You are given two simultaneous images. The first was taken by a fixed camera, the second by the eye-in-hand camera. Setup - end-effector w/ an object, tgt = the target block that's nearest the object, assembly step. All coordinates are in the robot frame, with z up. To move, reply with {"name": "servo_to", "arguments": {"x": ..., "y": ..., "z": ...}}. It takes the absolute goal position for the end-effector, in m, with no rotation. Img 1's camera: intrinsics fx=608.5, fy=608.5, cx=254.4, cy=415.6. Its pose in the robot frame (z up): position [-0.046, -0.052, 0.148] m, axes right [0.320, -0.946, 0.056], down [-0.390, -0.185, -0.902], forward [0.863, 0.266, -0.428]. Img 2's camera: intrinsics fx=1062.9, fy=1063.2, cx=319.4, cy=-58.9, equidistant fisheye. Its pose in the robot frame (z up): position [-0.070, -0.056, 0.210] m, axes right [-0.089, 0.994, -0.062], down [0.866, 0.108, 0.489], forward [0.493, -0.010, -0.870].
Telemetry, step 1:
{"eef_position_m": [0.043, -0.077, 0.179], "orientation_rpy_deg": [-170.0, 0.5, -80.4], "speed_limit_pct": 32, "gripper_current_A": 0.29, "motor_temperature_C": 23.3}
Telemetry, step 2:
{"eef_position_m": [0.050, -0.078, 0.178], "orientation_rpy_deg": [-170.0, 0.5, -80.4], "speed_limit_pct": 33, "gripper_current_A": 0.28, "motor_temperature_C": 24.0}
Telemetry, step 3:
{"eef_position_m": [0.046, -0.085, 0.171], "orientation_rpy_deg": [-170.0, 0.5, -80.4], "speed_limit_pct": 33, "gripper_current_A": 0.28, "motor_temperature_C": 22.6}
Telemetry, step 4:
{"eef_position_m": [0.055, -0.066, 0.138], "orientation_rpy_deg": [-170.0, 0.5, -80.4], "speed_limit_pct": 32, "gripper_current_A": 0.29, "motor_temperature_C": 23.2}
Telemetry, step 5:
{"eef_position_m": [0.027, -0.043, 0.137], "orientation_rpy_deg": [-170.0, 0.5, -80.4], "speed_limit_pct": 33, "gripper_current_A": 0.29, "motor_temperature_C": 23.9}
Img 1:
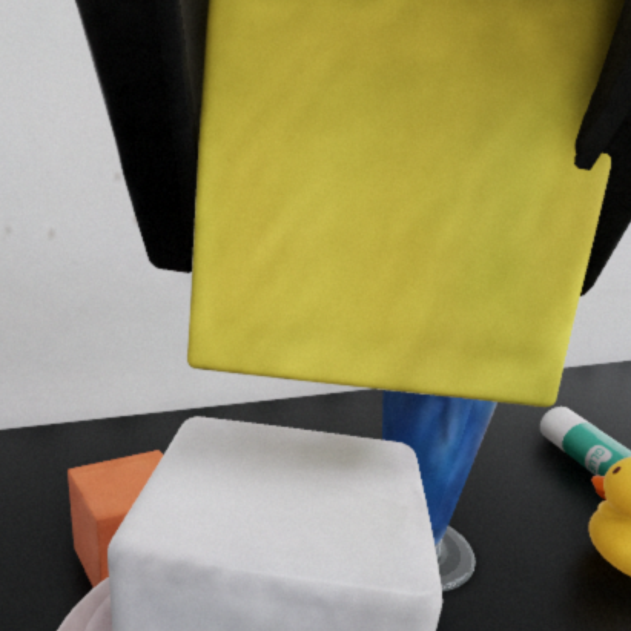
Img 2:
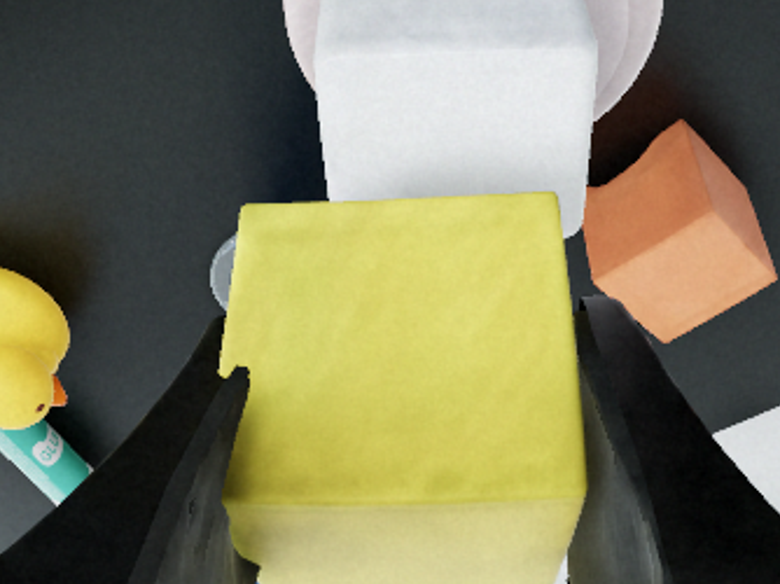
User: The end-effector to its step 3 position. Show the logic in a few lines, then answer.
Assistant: Now at [0.027, -0.043, 0.137]
Move by [0.019, -0.042, 0.034]
x: 0.027 + 0.019 = 0.046
y: -0.043 - 0.042 = -0.085
z: 0.137 + 0.034 = 0.171
=> {"name": "servo_to", "arguments": {"x": 0.046, "y": -0.085, "z": 0.171}}
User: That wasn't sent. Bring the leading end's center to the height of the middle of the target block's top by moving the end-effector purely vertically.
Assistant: {"name": "servo_to", "arguments": {"x": 0.027, "y": -0.043, "z": 0.124}}
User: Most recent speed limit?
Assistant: 33%
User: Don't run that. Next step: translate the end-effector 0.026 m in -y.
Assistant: {"name": "servo_to", "arguments": {"x": 0.027, "y": -0.069, "z": 0.137}}
